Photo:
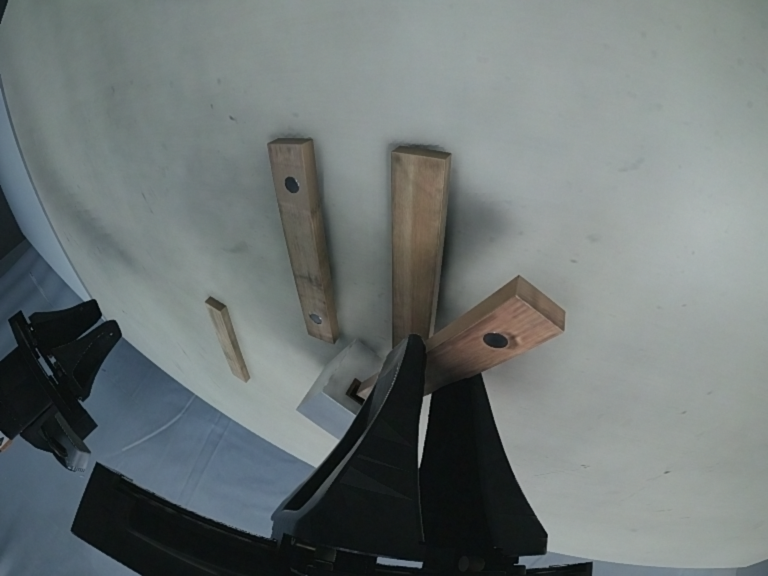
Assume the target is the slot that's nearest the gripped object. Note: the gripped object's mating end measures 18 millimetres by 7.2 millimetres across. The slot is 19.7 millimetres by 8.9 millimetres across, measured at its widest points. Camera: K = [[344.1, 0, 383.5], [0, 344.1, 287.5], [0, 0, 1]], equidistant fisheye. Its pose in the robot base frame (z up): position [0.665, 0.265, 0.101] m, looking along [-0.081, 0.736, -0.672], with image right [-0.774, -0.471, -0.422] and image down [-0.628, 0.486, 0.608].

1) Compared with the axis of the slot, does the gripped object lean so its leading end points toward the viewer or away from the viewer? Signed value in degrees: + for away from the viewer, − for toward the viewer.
5.3
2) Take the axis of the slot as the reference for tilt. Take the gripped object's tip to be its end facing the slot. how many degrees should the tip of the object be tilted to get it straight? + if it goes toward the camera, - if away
+5.3°
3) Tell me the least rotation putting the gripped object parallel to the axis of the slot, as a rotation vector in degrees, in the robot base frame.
[5, 0, -3]
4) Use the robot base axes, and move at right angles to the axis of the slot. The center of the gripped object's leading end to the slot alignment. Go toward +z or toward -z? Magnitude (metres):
0.0000 m
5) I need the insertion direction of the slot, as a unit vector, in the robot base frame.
[0.00, 1.00, 0.00]
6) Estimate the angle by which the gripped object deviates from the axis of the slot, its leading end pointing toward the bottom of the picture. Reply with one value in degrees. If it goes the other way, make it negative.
0.0
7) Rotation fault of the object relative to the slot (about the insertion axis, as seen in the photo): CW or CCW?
CCW
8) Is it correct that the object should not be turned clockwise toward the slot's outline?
No
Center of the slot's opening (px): [369, 399]
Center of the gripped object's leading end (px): [374, 396]
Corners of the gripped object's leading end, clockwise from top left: [361, 382], [391, 399], [386, 411], [355, 394]
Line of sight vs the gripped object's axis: 25.0°
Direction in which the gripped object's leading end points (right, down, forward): [-0.40, 0.46, 0.79]
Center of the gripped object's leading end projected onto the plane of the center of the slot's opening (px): [369, 399]
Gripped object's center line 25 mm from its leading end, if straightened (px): [399, 383]
